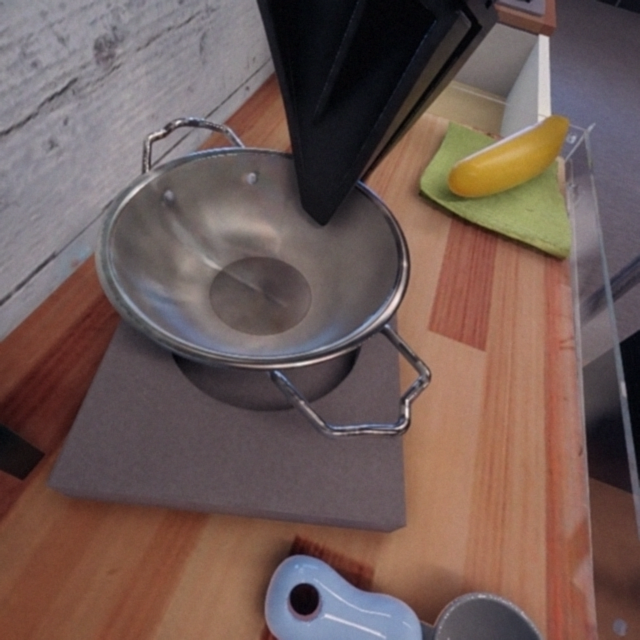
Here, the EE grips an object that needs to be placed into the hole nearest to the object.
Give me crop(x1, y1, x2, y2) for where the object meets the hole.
crop(100, 140, 460, 500)
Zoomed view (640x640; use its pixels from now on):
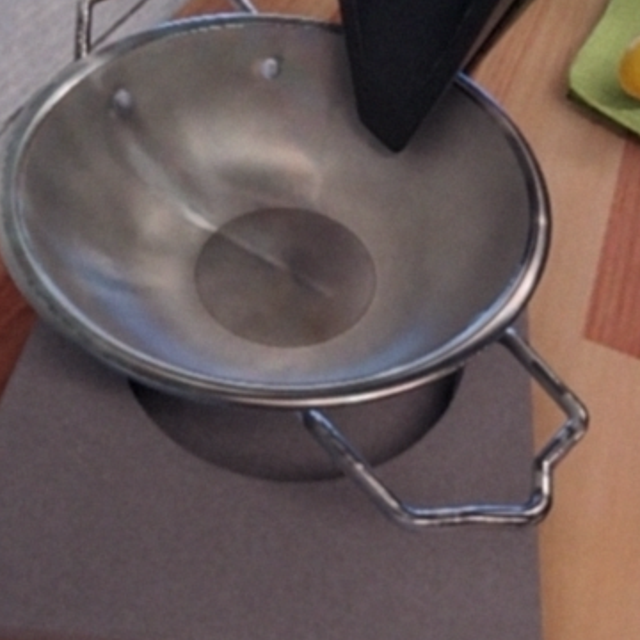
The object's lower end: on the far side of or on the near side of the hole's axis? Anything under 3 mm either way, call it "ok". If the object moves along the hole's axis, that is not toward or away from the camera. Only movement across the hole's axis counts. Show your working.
Leading end at (285, 274), hole at (300, 317)
Gap along the axis ≈ 14.7 mm
Pushed straight in, it lands at (283, 313)
Its miss has a component of 3.3 px to the far side
Scale that way ≈ 3.58 px/mm
Offset = 3.3 / 3.58 = 0.9 mm
Answer: ok
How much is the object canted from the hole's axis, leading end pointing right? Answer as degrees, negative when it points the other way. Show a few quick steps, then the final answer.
Leading end at (285, 274)
30 mm back along its center line: (290, 168)
If it were straight, that would be at (291, 170)
The difference has a component of 0.9 px left
At about 5.68 px/mm, that's 0.9 / 5.68 = 0.2 mm
Its back end leans asin(0.2 / 30) = 0° that way
Answer: 0
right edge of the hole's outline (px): (467, 329)
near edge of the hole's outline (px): (289, 482)
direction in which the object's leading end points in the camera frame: [-0.15, 0.58, 0.80]
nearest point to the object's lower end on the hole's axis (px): (303, 279)
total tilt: 1°
